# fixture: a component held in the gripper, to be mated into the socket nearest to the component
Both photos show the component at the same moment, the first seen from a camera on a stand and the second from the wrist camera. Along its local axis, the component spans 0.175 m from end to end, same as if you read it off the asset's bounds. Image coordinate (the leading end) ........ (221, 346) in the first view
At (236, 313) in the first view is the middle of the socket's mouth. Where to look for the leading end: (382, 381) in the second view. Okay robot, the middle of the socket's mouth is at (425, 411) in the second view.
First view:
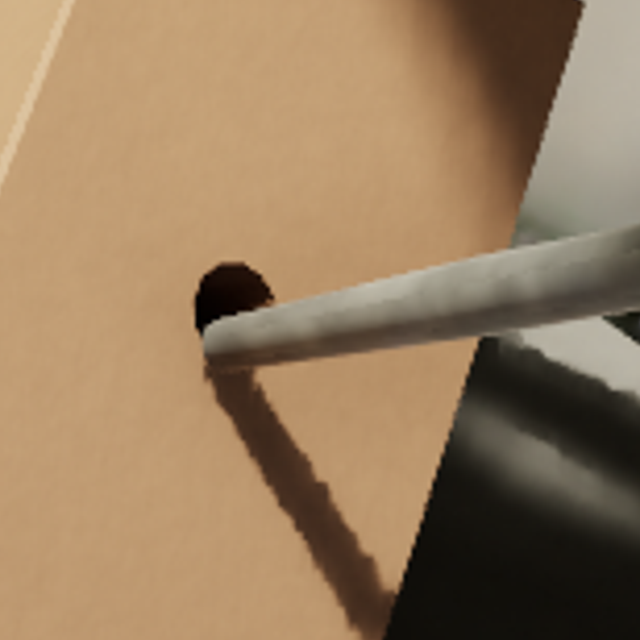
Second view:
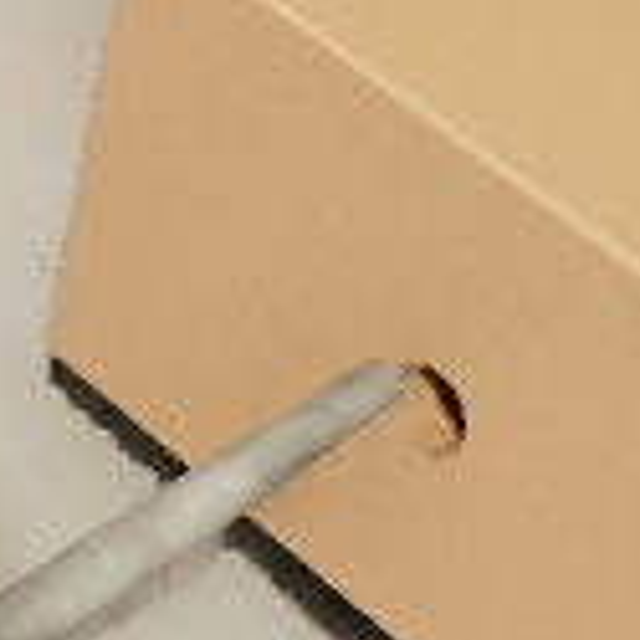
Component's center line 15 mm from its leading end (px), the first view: (406, 311)
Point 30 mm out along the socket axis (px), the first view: (592, 235)
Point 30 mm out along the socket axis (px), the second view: (33, 631)
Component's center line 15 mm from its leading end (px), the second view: (195, 506)
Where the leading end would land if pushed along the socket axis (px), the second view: (395, 374)
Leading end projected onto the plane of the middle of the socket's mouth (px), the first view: (210, 348)

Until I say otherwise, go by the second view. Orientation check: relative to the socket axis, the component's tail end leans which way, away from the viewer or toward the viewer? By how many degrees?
Away, 2 degrees

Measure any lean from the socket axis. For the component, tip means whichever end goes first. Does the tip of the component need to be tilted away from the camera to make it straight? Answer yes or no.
yes

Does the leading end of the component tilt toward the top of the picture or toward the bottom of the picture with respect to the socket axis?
Up

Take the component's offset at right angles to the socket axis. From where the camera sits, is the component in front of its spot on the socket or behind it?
behind

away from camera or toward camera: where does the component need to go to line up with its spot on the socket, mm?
toward camera, 0.7 mm
